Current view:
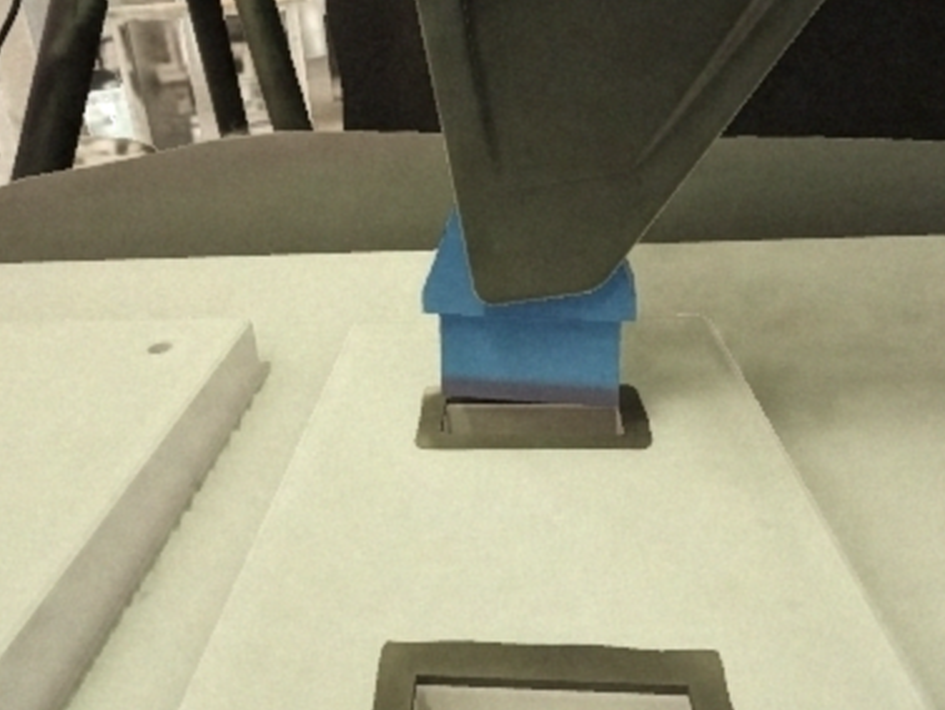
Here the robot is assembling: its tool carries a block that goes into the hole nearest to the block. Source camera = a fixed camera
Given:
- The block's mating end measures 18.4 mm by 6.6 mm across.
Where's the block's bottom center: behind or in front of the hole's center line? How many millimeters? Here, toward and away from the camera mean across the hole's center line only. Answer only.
0 mm
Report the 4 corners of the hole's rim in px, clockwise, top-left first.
[445, 396], [617, 395], [627, 435], [439, 434]
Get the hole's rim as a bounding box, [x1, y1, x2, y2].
[439, 395, 627, 435]
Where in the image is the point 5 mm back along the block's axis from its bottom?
[530, 345]
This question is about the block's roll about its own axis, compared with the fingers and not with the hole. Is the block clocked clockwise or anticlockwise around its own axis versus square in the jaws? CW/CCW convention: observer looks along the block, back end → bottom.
clockwise
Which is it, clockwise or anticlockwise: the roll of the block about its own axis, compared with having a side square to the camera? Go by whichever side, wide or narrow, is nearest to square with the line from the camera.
clockwise
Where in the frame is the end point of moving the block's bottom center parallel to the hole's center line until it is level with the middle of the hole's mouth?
[531, 414]
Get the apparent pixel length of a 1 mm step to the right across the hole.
9.2
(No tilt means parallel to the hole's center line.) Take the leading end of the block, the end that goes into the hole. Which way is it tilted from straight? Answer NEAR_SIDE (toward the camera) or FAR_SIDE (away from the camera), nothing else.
NEAR_SIDE
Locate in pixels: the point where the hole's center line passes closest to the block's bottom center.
[530, 389]
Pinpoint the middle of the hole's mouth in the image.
[531, 414]
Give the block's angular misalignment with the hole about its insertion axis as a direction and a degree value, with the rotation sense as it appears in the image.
clockwise 8 deg
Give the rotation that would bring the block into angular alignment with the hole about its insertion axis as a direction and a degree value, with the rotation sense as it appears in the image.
anticlockwise 8 deg
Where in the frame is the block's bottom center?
[531, 389]
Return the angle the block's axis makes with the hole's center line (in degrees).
9 degrees
